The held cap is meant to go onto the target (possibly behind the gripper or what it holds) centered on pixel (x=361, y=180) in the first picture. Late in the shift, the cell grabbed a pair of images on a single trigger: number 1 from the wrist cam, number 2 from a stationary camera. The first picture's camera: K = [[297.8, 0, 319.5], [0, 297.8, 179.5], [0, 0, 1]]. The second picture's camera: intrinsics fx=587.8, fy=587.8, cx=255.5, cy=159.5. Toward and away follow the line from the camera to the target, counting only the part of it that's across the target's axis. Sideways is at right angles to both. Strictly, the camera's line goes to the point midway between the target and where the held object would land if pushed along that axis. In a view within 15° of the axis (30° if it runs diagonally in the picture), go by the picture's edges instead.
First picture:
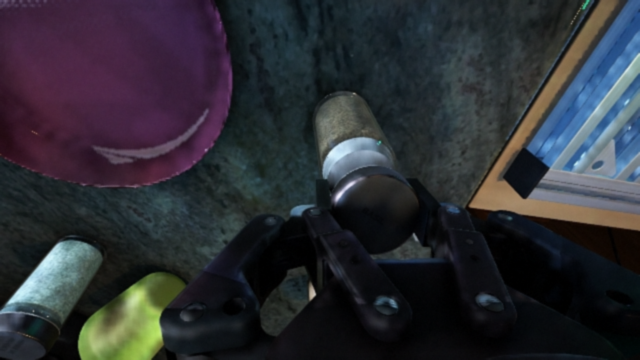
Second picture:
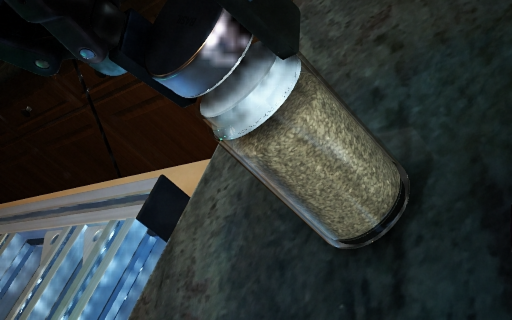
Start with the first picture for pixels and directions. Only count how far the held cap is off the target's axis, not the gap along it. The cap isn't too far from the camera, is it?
Yes, it is.

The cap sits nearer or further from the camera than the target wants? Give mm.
Further, 9 mm.

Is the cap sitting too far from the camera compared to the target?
Yes

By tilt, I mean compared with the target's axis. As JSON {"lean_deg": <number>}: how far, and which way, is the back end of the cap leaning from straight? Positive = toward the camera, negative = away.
{"lean_deg": 14}

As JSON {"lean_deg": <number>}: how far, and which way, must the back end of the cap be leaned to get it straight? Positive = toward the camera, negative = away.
{"lean_deg": -14}

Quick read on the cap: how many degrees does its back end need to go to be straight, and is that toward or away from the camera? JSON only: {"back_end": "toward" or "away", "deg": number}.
{"back_end": "away", "deg": 14}

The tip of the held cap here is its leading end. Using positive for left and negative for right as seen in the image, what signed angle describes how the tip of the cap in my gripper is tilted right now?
5°

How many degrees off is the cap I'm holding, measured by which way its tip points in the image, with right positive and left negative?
-5°
